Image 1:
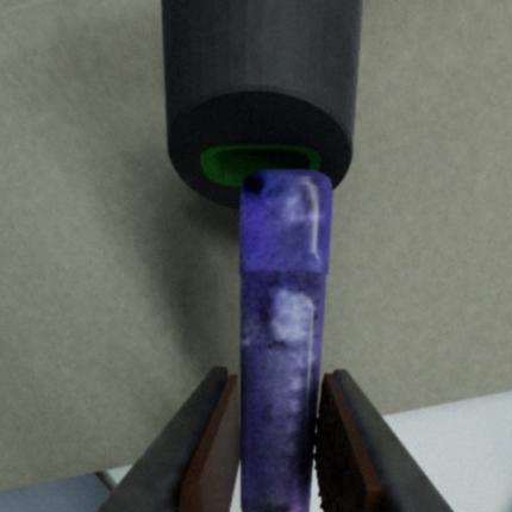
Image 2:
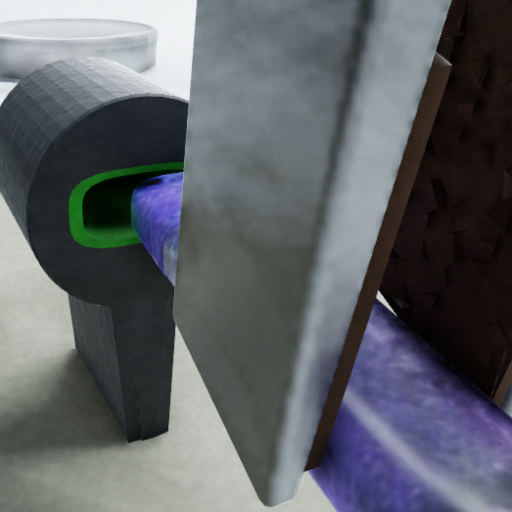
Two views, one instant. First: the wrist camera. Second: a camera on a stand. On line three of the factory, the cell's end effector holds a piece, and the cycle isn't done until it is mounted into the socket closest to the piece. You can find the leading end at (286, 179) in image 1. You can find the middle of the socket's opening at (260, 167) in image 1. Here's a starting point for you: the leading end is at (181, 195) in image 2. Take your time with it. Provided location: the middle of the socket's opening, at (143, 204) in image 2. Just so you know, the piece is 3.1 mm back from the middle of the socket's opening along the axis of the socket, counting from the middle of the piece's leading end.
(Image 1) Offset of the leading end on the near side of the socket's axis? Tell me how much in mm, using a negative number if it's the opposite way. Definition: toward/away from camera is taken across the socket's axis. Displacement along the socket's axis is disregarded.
1.9

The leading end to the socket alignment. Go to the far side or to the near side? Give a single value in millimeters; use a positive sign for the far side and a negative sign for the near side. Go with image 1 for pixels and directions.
1.9

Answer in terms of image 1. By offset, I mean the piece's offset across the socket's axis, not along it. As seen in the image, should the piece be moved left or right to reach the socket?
Left

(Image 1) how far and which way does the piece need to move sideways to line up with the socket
5.9 mm left

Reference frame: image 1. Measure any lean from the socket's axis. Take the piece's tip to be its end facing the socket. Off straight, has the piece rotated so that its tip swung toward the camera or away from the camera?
Toward the camera
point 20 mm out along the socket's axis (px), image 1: (259, 265)
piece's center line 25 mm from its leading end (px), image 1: (282, 302)
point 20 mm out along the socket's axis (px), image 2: (185, 245)
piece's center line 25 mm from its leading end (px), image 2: (241, 261)
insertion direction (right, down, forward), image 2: [-0.48, -0.22, 0.85]
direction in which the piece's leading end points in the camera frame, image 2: [-0.47, -0.31, 0.83]
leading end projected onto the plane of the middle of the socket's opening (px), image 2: (175, 190)
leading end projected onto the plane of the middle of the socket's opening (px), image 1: (287, 162)
